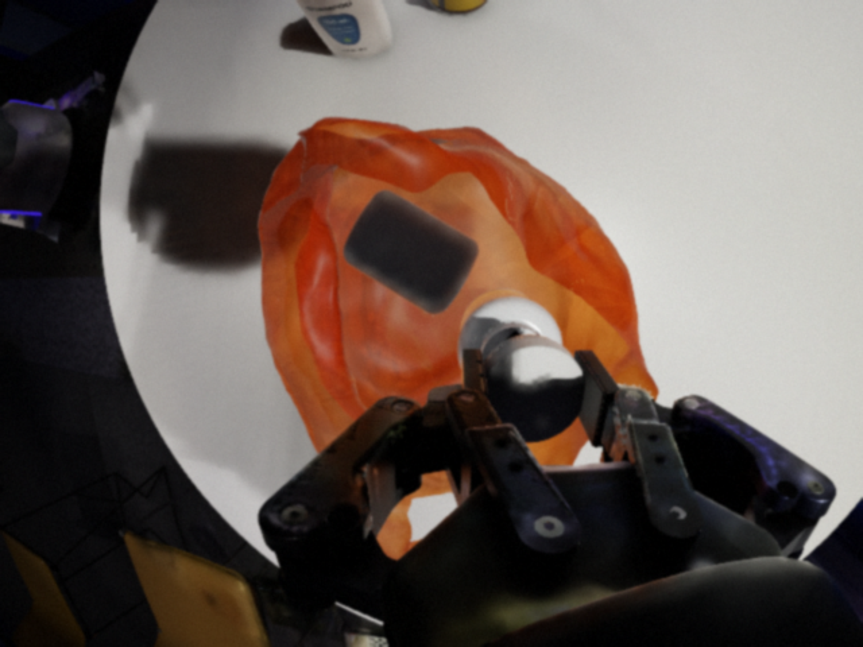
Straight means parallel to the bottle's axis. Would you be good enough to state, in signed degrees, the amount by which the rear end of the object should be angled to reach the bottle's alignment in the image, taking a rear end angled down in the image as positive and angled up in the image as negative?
-9°
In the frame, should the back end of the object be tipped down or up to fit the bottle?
up
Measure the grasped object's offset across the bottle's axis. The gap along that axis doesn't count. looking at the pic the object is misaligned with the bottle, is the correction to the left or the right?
to the left
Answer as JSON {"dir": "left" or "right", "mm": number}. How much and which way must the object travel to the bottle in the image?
{"dir": "left", "mm": 1.5}
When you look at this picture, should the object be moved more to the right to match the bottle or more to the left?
left
